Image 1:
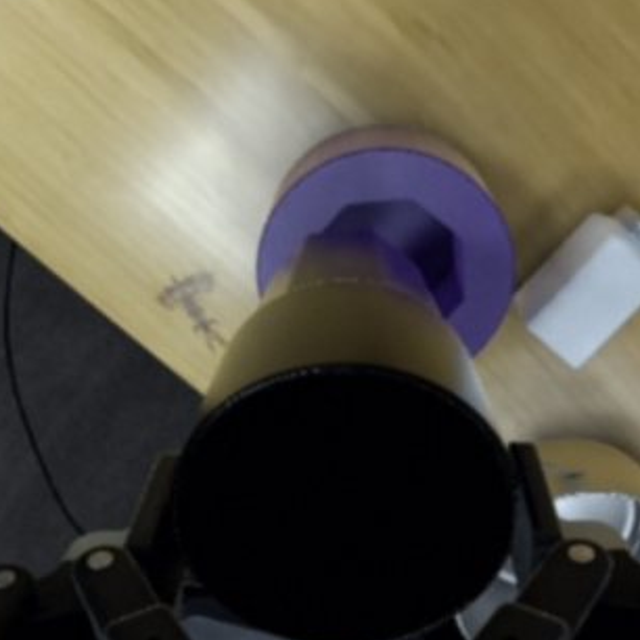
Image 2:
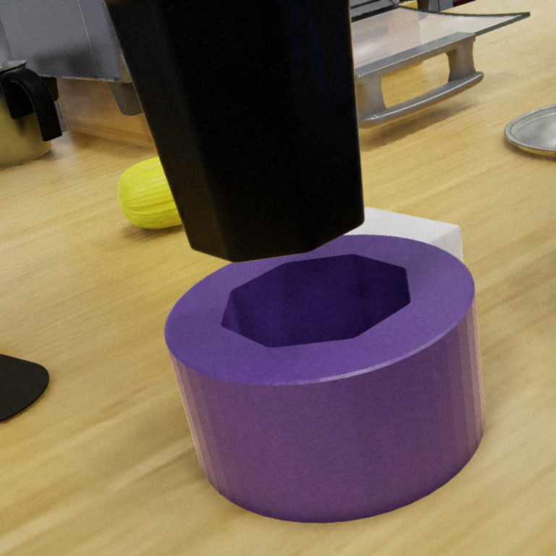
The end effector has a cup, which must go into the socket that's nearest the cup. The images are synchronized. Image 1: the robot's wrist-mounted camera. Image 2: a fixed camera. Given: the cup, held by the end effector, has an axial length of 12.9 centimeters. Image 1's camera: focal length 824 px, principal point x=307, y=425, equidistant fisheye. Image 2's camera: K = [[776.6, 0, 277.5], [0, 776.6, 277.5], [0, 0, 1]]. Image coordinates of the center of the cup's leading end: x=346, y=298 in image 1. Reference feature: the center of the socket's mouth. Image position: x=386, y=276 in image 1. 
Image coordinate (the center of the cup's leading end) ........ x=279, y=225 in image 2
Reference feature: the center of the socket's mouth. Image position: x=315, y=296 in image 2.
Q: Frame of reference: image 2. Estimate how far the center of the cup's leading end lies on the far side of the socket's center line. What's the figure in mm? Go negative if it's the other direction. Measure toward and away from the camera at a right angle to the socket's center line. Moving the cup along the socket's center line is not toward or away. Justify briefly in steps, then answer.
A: Image 2: leading end at x=279, y=225, socket at x=315, y=296
Image 1: leading end at x=346, y=298, socket at x=386, y=276
Let g be the gap along the axis, d the offset away from image 2's camera, and s the offset to the right in image 2
s ≈ -6.9 mm
In image 2 it looks 22.3 mm out along the axis: 0.9 g + 0.44 d + 0.01 s = 22.3
In image 1 it looks -14.5 mm across the axis (right is positive): 0.99 d + 0.13 s = -14.5
Solving: g = 31.6 mm, d = -13.7 mm
Final answer: -13.7
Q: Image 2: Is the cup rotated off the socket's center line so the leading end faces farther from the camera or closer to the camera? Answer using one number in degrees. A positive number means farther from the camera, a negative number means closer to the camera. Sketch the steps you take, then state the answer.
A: If it were straight, the cup would be seen about 69° from end-on
It's seen about 70° from end-on
Its rear end leans 70 - 69 = 1° farther from the camera, so its leading end points closer to the camera
Final answer: -1
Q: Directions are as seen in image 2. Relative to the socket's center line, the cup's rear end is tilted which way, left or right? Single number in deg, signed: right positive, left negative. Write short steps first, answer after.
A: Leading end at x=279, y=225
50 mm back along its center line: x=244, y=52
If it were straight, that would be at x=246, y=52
The difference has a component of 1.8 px left
At about 3.75 px/mm, that's 1.8 / 3.75 = 0.5 mm
Its rear end leans asin(0.5 / 50) = 1° that way, so its leading end points right
Final answer: -1
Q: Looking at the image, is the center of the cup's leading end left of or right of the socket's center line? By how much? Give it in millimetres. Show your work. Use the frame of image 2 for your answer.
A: Leading end at x=279, y=225, socket at x=315, y=296
Gap along the axis ≈ 31.8 mm
Pushed straight in, it lands at x=297, y=319
Its miss has a component of 21.8 px left
Scale that way ≈ 3.14 px/mm
Offset = 21.8 / 3.14 = 6.9 mm
Final answer: left, 6.9 mm
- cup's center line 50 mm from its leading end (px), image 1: x=346, y=360
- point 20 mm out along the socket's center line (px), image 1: x=387, y=295
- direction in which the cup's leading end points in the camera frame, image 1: [0.04, -0.51, 0.86]
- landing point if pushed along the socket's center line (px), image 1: x=347, y=267
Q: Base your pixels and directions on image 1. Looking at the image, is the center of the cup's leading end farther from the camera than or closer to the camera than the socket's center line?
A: closer
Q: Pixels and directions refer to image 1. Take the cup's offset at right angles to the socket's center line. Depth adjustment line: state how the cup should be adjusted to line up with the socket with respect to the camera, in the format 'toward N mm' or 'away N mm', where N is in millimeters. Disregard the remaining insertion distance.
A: away 4.1 mm
